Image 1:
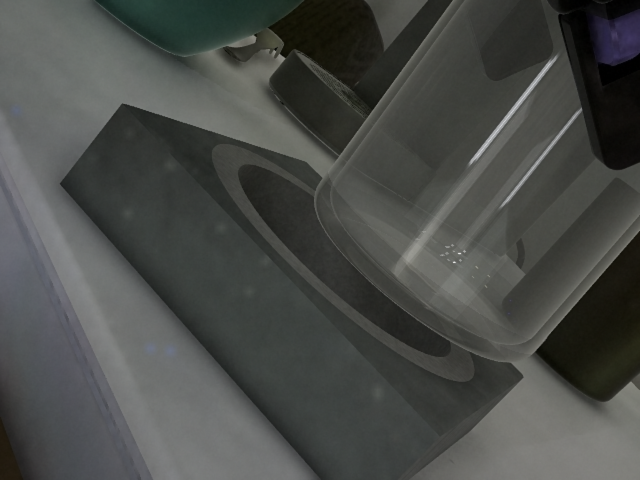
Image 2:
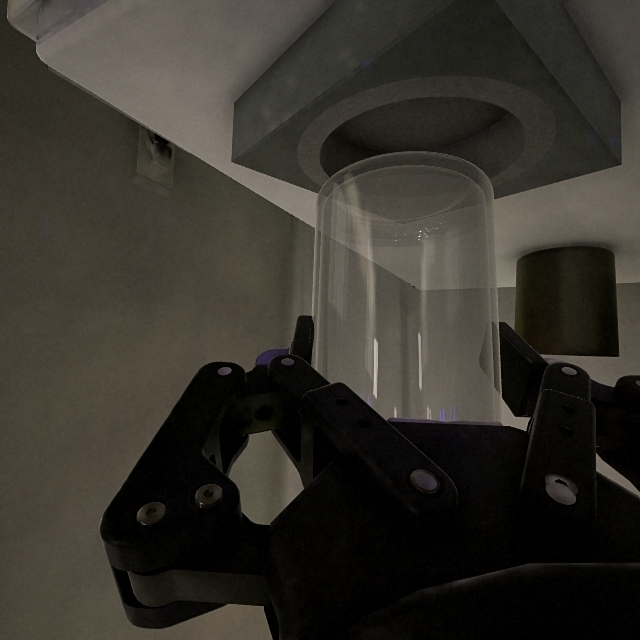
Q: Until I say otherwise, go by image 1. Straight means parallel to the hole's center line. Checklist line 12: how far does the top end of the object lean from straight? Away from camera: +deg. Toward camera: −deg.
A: -2°
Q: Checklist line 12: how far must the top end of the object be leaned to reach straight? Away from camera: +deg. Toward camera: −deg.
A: 2°
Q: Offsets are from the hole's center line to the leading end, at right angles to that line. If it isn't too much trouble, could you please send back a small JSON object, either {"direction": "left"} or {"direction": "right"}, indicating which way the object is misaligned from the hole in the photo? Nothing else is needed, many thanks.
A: {"direction": "right"}
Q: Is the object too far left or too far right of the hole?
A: right
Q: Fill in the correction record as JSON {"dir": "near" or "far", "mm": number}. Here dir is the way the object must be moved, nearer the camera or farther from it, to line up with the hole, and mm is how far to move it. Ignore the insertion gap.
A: {"dir": "near", "mm": 7}
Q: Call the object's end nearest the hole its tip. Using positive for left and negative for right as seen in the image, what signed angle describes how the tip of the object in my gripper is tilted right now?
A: -4°
